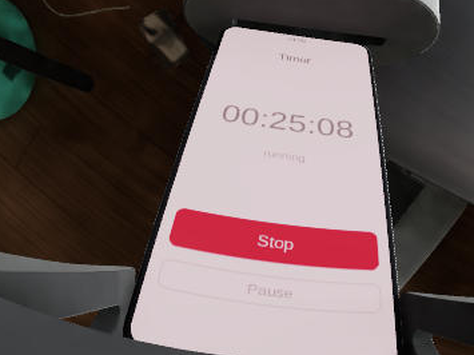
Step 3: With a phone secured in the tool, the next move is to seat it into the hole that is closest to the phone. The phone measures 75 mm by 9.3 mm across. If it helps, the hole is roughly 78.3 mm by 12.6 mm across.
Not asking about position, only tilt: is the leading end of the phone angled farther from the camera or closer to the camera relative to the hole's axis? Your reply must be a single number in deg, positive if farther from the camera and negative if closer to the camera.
+35

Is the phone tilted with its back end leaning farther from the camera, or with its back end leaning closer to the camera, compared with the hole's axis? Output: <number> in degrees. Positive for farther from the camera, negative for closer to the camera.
-35

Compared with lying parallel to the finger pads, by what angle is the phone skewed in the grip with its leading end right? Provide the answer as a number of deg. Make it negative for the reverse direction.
+2

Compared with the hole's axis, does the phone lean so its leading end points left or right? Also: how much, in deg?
1 deg left

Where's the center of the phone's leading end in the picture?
(296, 40)

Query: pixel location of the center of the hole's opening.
(309, 33)

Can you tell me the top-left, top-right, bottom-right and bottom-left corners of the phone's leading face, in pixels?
(231, 23), (362, 42), (359, 56), (230, 38)

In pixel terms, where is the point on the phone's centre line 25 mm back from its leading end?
(292, 71)

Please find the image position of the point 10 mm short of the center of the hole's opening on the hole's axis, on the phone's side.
(308, 52)

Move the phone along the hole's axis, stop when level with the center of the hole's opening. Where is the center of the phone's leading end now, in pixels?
(296, 33)
